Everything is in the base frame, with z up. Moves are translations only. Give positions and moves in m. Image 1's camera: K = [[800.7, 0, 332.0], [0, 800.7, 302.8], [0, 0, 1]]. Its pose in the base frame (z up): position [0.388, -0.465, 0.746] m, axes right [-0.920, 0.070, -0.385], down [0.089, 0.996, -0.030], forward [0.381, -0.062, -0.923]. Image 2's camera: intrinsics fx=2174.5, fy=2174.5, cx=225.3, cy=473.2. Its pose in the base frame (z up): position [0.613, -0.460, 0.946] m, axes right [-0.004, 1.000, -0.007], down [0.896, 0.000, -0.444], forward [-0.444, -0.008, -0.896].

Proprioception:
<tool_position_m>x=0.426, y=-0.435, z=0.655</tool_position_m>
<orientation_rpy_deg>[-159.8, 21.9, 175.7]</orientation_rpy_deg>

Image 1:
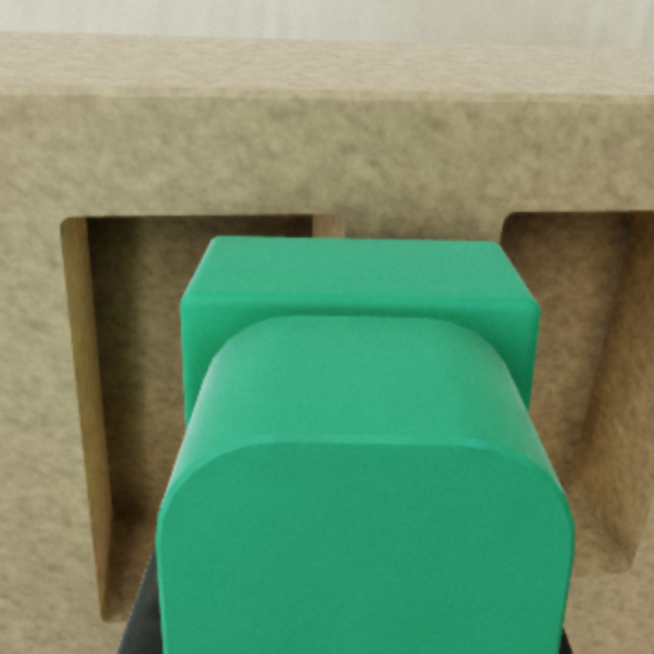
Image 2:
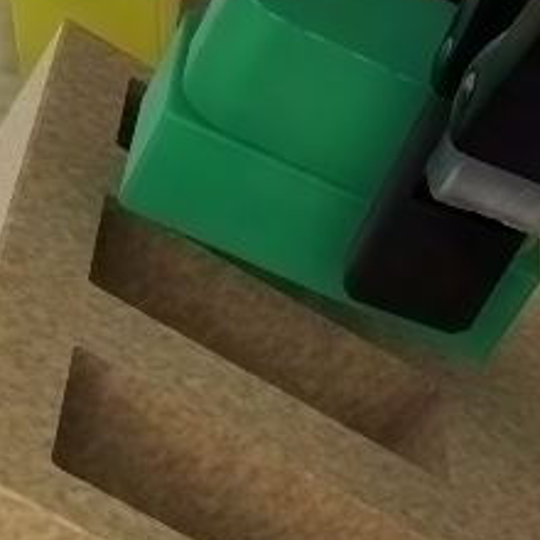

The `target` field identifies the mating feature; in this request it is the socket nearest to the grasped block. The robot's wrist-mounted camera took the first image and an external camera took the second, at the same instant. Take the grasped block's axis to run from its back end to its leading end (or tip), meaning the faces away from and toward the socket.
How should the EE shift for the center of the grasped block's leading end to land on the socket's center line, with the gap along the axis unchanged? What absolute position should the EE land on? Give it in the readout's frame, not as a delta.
x=0.440, y=-0.434, z=0.663
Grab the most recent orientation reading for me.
[-159.8, 21.9, 175.7]
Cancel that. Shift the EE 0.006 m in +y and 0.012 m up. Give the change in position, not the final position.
x=0.000, y=0.006, z=0.012
